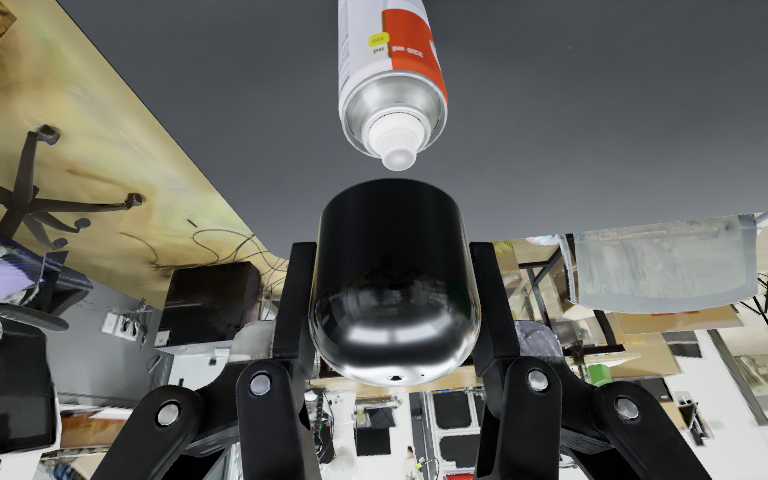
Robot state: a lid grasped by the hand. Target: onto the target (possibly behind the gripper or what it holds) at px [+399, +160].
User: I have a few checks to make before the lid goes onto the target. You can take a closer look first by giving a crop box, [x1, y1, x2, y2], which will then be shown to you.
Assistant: [180, 20, 550, 390]
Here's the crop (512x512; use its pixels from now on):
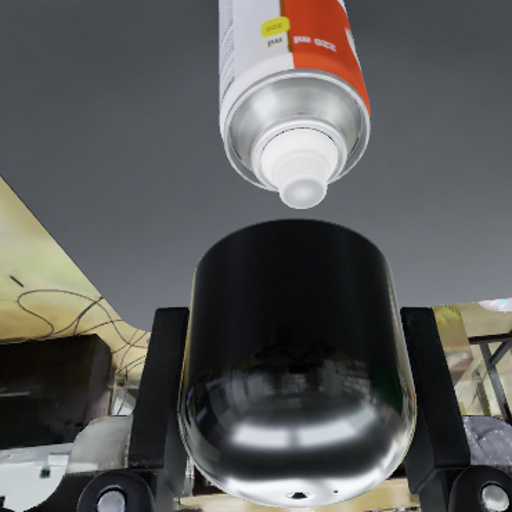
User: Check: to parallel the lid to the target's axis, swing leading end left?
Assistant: Yes
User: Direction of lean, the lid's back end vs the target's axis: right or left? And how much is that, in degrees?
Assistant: 3° left
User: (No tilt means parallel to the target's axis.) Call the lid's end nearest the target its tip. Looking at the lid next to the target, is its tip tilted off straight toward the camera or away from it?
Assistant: Its tip is tilted off away from the camera.
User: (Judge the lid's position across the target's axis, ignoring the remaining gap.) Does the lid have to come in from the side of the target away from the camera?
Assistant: No
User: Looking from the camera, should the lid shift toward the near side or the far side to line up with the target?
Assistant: Far side
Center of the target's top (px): [303, 194]
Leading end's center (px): [292, 291]
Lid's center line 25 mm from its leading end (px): [295, 373]
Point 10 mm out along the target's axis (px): [306, 218]
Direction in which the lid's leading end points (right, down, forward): [-0.01, -0.80, 0.60]
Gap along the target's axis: 38.0 mm
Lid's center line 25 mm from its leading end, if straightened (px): [300, 379]
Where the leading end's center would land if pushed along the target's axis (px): [282, 187]
